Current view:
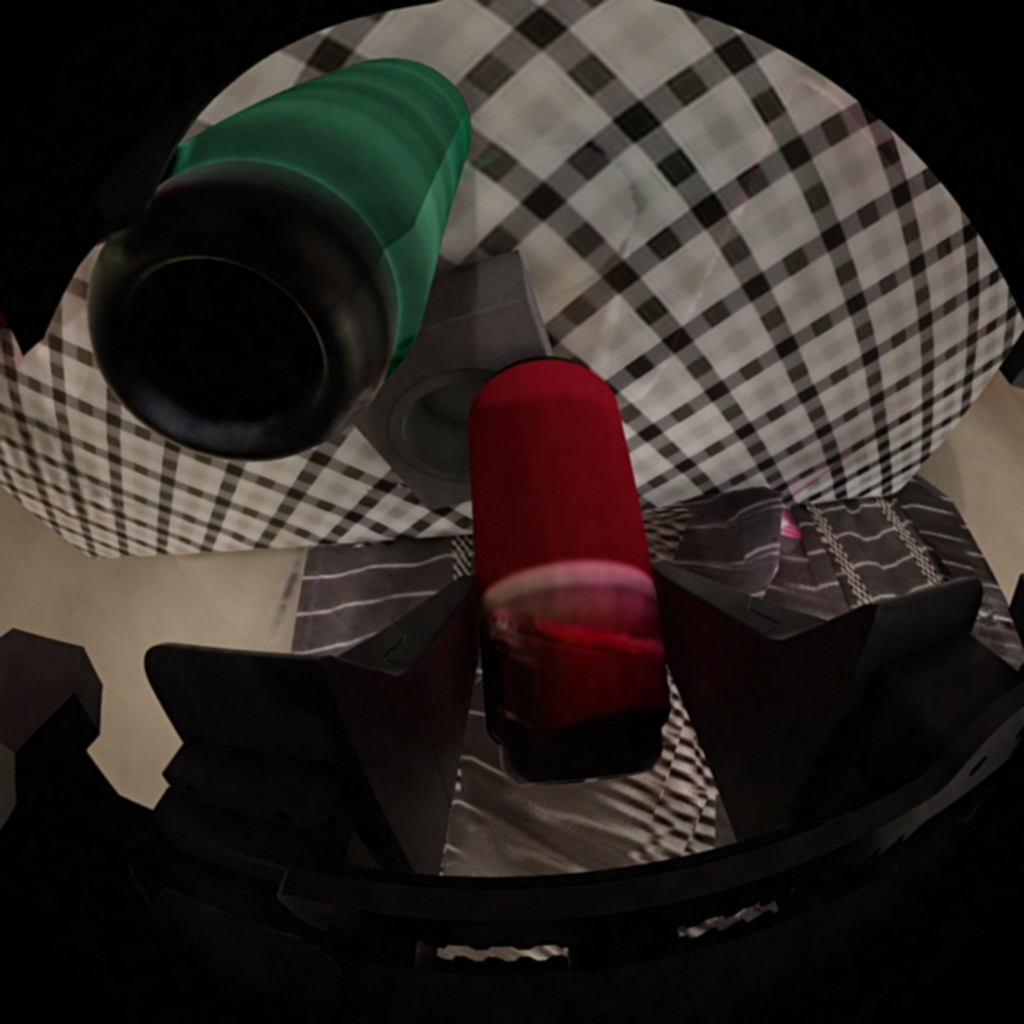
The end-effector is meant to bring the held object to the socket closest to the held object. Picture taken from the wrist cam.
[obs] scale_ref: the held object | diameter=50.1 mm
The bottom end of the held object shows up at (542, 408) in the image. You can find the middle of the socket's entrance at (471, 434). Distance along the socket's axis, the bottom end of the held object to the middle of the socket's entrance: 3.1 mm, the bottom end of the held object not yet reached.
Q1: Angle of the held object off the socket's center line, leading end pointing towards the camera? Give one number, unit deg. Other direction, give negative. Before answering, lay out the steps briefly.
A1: Leading end at (542, 408)
50 mm back along its center line: (557, 527)
If it were straight, that would be at (559, 536)
The difference has a component of 8.6 px nearer to the camera
At about 1.78 px/mm, that's 8.6 / 1.78 = 4.8 mm
Its tail end leans asin(4.8 / 50) = 6° that way, so its leading end points further from the camera
Answer: -6

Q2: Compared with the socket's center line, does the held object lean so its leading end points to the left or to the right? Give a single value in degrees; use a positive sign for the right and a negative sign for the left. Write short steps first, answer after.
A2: Leading end at (542, 408)
50 mm back along its center line: (557, 527)
If it were straight, that would be at (559, 536)
The difference has a component of 2.7 px to the left
At about 3.63 px/mm, that's 2.7 / 3.63 = 0.7 mm
Its tail end leans asin(0.7 / 50) = 1° that way, so its leading end points to the right
Answer: 1

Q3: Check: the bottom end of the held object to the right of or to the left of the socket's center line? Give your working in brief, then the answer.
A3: Leading end at (542, 408), socket at (471, 434)
Gap along the axis ≈ 3.1 mm
Pushed straight in, it lands at (541, 402)
Its miss has a component of 72.1 px to the right
Scale that way ≈ 2.78 px/mm
Offset = 72.1 / 2.78 = 25.9 mm
Answer: right

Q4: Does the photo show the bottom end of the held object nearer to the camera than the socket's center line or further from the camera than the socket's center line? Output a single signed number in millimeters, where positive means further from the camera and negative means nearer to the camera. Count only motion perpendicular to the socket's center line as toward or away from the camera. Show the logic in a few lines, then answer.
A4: Leading end at (542, 408), socket at (471, 434)
Gap along the axis ≈ 3.1 mm
Pushed straight in, it lands at (541, 402)
Its miss has a component of 26.8 px nearer to the camera
Scale that way ≈ 1.91 px/mm
Offset = 26.8 / 1.91 = 14.0 mm
Answer: -14.0

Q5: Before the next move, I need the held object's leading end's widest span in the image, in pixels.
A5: 129 px

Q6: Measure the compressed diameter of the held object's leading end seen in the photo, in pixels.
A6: 99 px

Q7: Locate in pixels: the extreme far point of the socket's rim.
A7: (477, 475)

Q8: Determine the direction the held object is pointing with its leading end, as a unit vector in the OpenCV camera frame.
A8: [-0.04, -0.80, 0.60]

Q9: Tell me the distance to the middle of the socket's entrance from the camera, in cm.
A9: 16.4 cm
